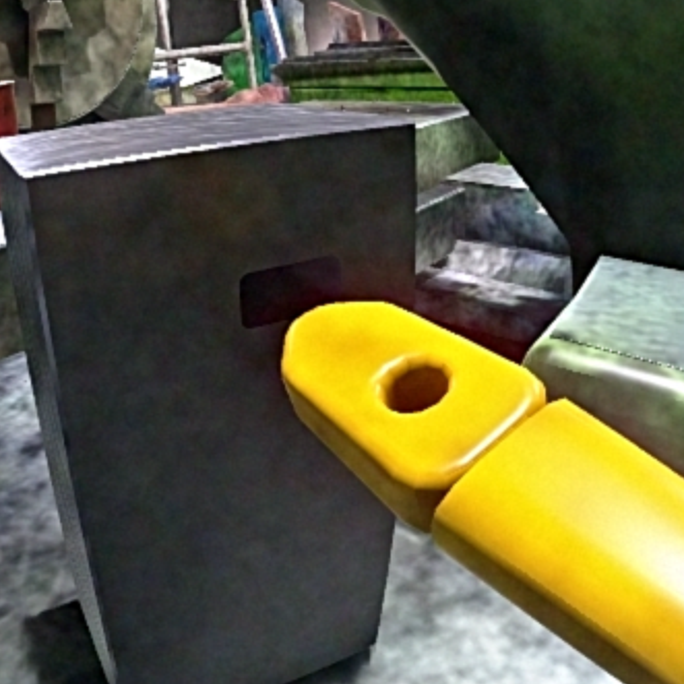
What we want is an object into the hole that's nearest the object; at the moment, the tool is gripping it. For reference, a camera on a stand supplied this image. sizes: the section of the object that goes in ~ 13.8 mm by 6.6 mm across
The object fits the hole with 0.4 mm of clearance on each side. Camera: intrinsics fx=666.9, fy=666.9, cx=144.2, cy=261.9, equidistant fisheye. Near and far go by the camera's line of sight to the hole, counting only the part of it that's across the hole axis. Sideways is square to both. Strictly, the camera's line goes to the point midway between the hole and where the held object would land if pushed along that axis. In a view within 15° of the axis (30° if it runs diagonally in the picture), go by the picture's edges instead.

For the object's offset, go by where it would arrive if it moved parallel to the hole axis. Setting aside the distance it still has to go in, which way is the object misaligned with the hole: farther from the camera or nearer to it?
Nearer
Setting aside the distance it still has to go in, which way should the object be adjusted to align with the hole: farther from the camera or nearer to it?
Farther
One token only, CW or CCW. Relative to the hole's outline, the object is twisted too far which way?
CCW
